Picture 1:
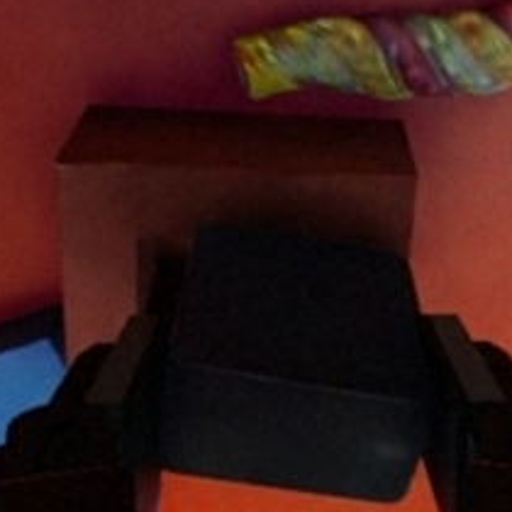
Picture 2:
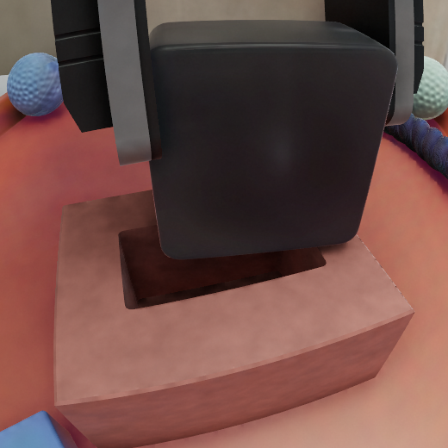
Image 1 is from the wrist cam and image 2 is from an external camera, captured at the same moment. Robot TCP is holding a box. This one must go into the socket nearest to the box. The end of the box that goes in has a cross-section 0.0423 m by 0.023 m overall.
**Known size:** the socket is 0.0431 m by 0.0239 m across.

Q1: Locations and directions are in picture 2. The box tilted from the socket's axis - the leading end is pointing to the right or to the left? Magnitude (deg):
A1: Left, 1°
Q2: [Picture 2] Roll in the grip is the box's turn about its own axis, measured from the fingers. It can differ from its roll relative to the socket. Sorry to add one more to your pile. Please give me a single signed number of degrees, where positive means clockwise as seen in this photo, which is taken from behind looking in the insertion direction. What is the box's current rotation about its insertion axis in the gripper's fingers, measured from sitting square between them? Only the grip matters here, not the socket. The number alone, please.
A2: 11
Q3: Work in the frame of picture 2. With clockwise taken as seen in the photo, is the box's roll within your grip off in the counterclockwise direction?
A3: No
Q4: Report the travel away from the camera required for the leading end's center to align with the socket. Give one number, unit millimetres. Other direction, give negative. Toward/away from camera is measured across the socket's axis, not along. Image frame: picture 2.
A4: -7.1
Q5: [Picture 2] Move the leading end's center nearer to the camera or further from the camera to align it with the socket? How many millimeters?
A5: Nearer, 7.1 mm
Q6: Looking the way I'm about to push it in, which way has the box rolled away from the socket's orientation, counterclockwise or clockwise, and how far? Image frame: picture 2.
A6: Clockwise, 8°.
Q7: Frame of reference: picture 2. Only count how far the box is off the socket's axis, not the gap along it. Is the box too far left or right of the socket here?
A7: right
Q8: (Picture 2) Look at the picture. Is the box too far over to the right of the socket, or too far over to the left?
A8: right
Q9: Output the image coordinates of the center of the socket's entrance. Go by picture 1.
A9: (242,292)
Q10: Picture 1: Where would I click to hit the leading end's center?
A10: (293,282)
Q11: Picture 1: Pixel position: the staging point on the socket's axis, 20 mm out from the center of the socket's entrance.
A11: (235,353)
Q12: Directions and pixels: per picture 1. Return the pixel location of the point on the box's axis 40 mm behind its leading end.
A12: (294,425)
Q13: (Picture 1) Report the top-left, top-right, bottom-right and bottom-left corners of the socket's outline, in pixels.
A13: (134,235), (352,245), (344,344), (137,336)
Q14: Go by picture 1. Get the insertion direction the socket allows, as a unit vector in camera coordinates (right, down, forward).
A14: [-0.02, -0.38, 0.93]
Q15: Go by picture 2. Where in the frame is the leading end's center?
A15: (254,220)
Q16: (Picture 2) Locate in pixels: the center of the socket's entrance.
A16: (217,249)
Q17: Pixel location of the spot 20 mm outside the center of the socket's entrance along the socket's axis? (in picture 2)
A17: (214,172)
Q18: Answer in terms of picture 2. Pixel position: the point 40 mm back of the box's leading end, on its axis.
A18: (265,45)
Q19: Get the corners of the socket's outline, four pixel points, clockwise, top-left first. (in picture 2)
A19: (117,231), (286,200), (328,265), (125,311)
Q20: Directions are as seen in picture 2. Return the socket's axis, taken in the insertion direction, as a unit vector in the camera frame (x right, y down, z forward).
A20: [0.00, 0.80, 0.60]
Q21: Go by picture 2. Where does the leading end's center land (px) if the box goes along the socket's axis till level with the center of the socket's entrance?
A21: (254,228)
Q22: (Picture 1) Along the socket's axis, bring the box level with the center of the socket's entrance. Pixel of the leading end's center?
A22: (293,276)
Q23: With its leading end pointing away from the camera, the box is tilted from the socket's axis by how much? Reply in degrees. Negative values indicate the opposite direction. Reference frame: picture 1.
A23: -1
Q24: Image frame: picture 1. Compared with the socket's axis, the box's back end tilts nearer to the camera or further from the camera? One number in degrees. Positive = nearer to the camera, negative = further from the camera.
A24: -1
